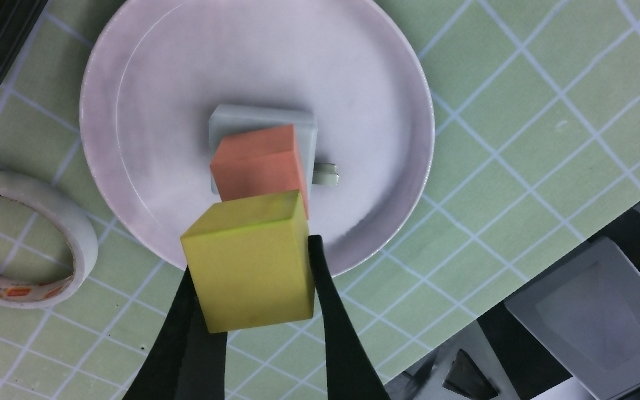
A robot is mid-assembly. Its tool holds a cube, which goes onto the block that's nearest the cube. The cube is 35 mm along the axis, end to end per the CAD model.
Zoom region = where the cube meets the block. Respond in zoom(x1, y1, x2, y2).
zoom(130, 120, 410, 400)
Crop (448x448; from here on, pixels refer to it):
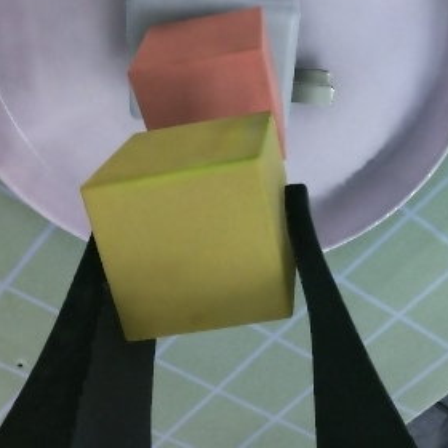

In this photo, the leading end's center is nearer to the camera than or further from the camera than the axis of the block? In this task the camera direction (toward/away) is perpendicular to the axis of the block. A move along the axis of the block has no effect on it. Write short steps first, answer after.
Leading end at (217, 186), block at (210, 119)
Gap along the axis ≈ 21.6 mm
Pushed straight on, it lands at (223, 142)
Its miss has a component of 21.0 px further from the camera
Scale that way ≈ 3.21 px/mm
Offset = 21.0 / 3.21 = 6.5 mm
Final answer: further

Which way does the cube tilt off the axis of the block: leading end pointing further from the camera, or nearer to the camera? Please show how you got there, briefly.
Leading end at (217, 186)
30 mm back along its center line: (194, 243)
If it were straight, that would be at (207, 271)
The difference has a component of 24.1 px nearer to the camera
At about 3.91 px/mm, that's 24.1 / 3.91 = 6.2 mm
Its back end leans asin(6.2 / 30) = 12° that way, so its leading end points further from the camera
Final answer: further

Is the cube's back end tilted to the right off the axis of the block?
no

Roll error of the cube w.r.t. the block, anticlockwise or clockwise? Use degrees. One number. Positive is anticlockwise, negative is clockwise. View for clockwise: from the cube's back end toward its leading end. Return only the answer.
0

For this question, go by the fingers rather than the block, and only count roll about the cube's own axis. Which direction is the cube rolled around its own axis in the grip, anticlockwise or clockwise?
anticlockwise

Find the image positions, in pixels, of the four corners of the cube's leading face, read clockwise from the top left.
(132, 132), (272, 107), (299, 238), (167, 260)

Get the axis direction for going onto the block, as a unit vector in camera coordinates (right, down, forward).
[-0.05, -0.48, 0.87]

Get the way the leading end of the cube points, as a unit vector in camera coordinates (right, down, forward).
[0.02, -0.28, 0.96]

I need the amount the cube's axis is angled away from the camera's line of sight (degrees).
23

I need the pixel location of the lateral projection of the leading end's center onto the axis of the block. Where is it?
(202, 161)
